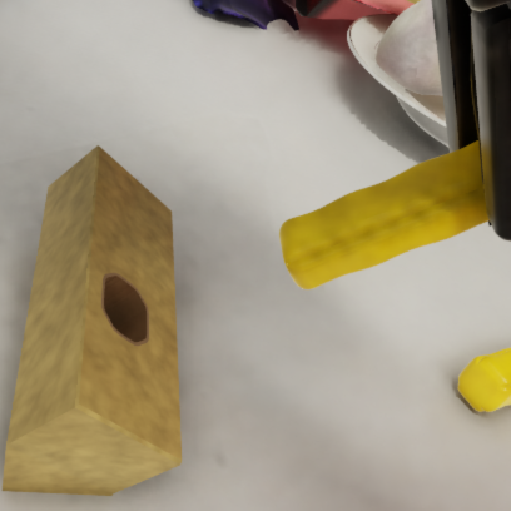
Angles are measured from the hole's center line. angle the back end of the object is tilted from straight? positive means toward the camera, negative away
-7°

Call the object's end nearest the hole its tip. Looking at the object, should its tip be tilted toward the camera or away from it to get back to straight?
away

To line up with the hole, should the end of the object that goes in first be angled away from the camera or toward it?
away

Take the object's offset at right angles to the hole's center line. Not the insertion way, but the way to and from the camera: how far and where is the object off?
6 mm too far from the camera

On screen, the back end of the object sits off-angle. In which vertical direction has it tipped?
Down

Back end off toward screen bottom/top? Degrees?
Toward screen bottom, 9°

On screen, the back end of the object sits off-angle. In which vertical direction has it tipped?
Down

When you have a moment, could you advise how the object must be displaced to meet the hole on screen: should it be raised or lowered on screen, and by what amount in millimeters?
Raised, 8 mm
